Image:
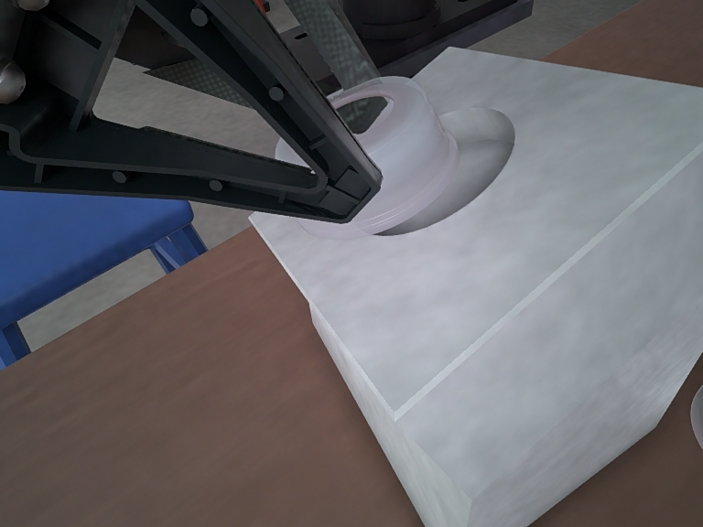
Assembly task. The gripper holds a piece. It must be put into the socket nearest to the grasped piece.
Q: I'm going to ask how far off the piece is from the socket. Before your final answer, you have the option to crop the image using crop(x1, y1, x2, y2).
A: crop(190, 50, 590, 450)
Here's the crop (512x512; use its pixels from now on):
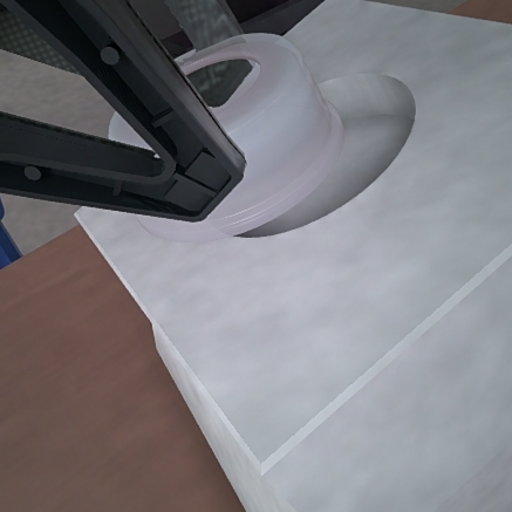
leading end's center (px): [236, 166]
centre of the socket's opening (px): [302, 151]
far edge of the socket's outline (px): [270, 109]
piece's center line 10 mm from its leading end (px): [216, 125]
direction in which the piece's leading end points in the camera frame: [0.39, 0.70, 0.60]
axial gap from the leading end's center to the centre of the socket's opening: 4.9 mm
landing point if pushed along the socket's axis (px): [248, 184]

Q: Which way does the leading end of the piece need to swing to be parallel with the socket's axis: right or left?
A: right
